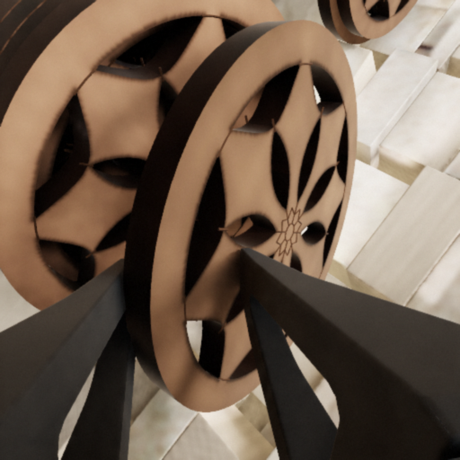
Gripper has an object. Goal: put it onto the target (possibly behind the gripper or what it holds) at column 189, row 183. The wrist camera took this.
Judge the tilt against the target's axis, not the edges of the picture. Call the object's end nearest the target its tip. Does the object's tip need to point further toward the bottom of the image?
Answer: No
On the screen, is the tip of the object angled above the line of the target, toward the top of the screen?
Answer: No
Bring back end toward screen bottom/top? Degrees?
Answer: Toward screen bottom, 16°
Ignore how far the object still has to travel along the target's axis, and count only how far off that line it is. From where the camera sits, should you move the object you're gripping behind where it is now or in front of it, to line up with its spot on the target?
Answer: In front
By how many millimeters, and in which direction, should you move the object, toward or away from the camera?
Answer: 16.2 mm toward the camera
